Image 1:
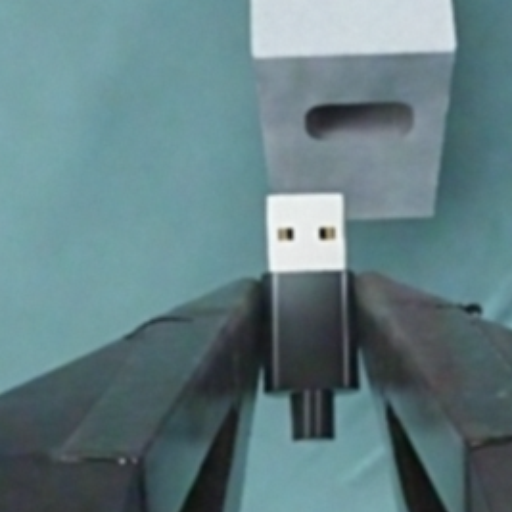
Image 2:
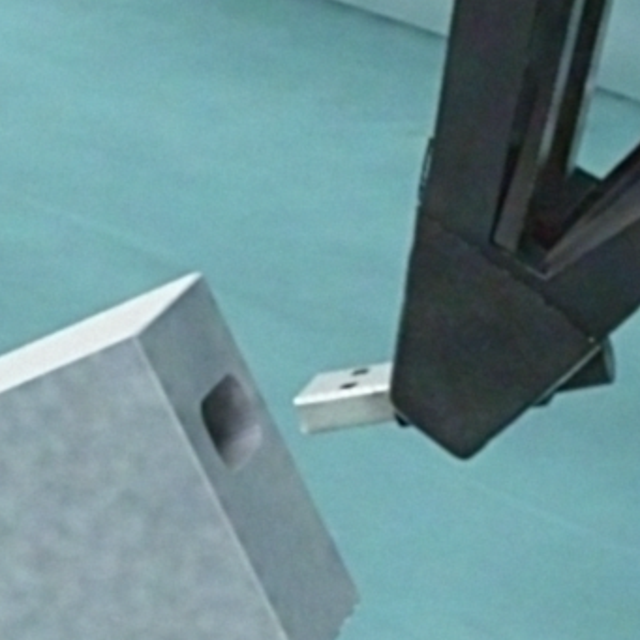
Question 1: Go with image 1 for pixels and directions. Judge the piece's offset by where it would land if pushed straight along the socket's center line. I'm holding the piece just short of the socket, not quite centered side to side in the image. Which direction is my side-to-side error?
Leftward.
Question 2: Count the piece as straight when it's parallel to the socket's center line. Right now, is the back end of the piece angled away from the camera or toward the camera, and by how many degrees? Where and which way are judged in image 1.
Away from the camera, 13 degrees
